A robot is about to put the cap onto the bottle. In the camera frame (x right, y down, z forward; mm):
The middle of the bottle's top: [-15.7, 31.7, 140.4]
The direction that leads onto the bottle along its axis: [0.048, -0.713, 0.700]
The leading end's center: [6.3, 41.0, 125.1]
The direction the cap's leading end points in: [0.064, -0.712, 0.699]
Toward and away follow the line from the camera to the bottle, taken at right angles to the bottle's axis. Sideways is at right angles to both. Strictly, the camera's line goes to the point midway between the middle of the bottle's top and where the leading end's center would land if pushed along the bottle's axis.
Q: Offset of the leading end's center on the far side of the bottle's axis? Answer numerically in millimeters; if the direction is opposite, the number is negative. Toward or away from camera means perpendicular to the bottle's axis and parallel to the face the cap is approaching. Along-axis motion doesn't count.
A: -5.9

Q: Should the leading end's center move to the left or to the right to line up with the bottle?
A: left

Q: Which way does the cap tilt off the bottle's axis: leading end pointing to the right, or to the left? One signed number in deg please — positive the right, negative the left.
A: 1

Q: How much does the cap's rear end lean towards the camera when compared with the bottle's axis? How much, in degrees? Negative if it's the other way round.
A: 0
